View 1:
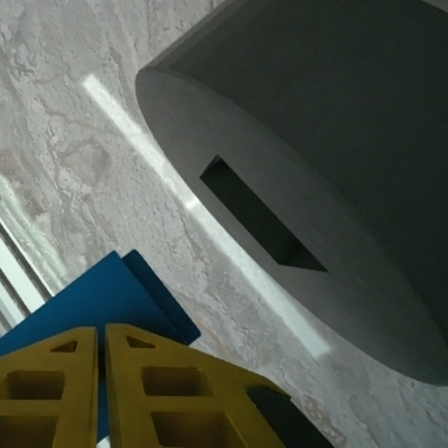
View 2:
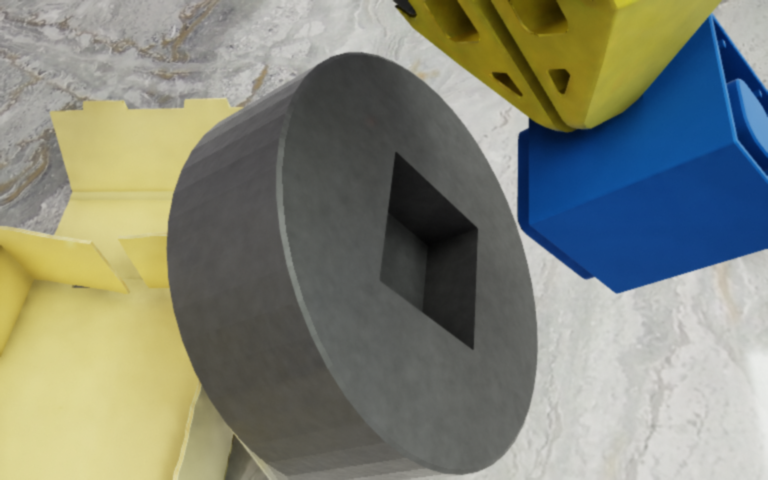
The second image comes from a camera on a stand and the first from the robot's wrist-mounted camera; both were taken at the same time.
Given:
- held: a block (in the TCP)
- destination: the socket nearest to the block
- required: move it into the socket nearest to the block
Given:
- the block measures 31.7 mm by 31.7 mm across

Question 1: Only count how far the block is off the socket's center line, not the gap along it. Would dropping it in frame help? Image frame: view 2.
Yes

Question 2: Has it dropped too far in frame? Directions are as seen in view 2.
No

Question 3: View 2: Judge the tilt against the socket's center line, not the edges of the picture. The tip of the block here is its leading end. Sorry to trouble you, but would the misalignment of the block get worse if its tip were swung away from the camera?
Yes

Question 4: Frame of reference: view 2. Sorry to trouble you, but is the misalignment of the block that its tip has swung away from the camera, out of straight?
Yes

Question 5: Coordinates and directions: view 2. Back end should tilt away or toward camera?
away

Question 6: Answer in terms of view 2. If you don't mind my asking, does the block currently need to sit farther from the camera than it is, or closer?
farther

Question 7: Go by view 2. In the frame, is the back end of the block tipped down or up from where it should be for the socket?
up

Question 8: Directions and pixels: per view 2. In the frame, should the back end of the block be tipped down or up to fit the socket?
down
